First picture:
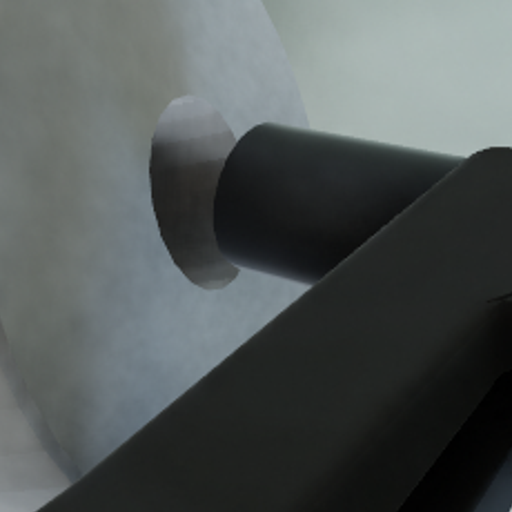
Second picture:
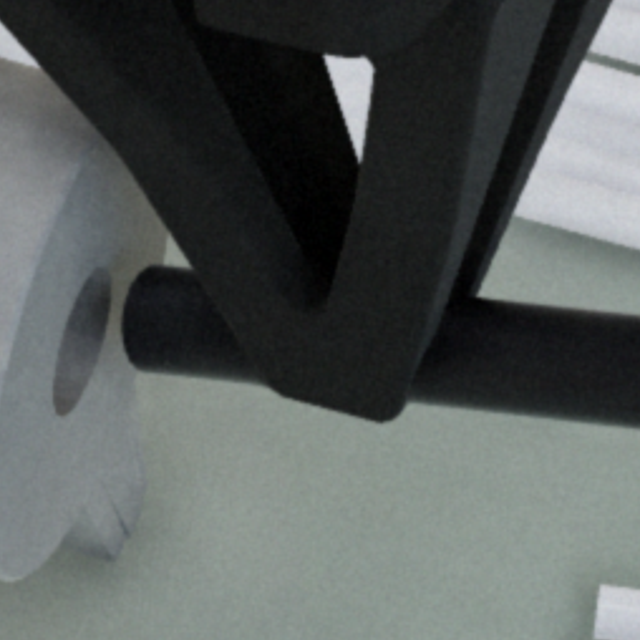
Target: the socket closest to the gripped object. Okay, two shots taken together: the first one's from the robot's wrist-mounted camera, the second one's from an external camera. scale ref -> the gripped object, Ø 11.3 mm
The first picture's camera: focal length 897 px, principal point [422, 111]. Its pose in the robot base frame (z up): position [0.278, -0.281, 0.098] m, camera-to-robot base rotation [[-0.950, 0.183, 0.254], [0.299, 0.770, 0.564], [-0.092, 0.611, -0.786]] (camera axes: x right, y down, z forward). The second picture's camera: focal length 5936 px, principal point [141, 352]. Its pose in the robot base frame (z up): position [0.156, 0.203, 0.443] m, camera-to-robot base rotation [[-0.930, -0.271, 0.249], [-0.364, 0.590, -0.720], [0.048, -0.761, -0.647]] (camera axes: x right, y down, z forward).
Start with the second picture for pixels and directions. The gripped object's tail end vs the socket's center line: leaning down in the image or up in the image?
up

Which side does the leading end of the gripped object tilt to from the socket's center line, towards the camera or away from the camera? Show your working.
If it were straight, the gripped object would be seen about 76° from end-on
It's seen about 57° from end-on
Its tail end leans 76 - 57 = 19° towards the camera, so its leading end points away from the camera
Answer: away

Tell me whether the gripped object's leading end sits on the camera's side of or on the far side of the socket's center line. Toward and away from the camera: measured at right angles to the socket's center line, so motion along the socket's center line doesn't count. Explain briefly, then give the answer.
The second picture: leading end at [152, 319], socket at [82, 341]
The first picture: leading end at [260, 195], socket at [205, 191]
Let g be the gap along the axis, d the offset away from the second picture's camera, and s the offset downward in the second picture
s ≈ -4.2 mm
In the second picture it looks 6.3 mm out along the axis: 0.97 g + 0.26 d = 6.3
In the first picture it looks 1.0 mm across the axis (down is positive): -1.0 d + 0.06 s = 1.0
Solving: g = 6.8 mm, d = -1.3 mm
Answer: camera's side

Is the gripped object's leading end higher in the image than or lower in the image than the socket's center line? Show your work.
Leading end at [152, 319], socket at [82, 341]
Gap along the axis ≈ 6.9 mm
Pushed straight in, it lands at [90, 301]
Its miss has a component of 40.9 px up in the image
Scale that way ≈ 9.65 px/mm
Offset = 40.9 / 9.65 = 4.2 mm
Answer: higher
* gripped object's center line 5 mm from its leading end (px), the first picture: [315, 207]
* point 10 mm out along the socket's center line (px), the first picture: [316, 171]
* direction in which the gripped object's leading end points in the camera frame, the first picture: [-0.90, -0.15, 0.41]
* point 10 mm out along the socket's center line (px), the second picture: [172, 367]
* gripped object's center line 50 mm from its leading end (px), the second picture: [573, 365]
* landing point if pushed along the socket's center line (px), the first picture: [181, 209]
